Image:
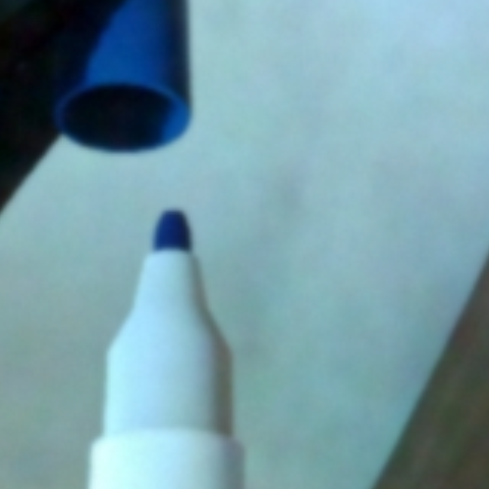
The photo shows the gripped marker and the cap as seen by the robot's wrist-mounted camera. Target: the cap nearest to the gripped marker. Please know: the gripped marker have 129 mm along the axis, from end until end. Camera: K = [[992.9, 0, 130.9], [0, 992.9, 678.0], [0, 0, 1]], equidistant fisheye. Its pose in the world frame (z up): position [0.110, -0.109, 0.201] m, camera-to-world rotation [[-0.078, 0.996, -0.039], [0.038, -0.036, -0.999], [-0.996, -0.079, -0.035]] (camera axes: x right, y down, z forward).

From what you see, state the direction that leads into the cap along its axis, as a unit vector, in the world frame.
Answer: [-1.00, 0.00, 0.06]
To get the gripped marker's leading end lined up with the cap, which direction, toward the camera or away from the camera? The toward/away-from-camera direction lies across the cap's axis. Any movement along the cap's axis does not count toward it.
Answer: Toward
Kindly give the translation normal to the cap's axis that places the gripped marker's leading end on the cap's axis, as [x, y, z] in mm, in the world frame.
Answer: [0.4, 1.1, 5.7]
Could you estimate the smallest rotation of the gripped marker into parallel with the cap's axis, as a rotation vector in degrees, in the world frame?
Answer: [0, 1, -1]
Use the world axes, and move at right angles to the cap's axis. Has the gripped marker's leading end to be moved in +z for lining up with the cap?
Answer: Yes
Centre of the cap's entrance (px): [122, 118]
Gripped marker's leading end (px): [172, 210]
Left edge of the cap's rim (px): [60, 118]
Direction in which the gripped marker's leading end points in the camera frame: [0.03, -1.00, 0.05]
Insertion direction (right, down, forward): [0.02, -1.00, 0.04]
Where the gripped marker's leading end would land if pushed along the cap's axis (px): [173, 125]
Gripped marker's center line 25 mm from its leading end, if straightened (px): [171, 426]
